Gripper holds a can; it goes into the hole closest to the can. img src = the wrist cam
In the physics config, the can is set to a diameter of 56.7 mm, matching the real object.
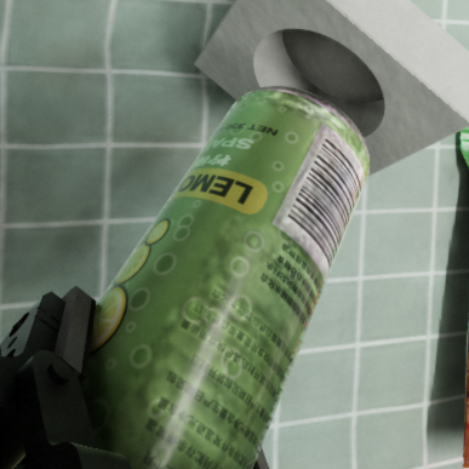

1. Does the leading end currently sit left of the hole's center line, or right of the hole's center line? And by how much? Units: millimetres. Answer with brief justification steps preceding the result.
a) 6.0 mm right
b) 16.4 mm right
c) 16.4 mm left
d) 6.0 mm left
Leading end at (302, 135), hole at (315, 88)
Gap along the axis ≈ 23.1 mm
Pushed straight in, it lands at (327, 96)
Its miss has a component of 14.7 px right
Scale that way ≈ 2.46 px/mm
Offset = 14.7 / 2.46 = 6.0 mm
=> a
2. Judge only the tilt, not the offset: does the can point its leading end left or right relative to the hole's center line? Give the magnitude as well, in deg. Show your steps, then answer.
Leading end at (302, 135)
50 mm back along its center line: (242, 247)
If it were straight, that would be at (231, 241)
The difference has a component of 12.0 px right
At about 3.13 px/mm, that's 12.0 / 3.13 = 3.8 mm
Its tail end leans asin(3.8 / 50) = 4° that way, so its leading end points left
=> Left, 4°
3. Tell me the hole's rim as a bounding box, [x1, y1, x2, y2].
[253, 28, 384, 140]
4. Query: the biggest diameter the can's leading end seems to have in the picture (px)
140 px
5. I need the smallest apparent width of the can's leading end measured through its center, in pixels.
80 px
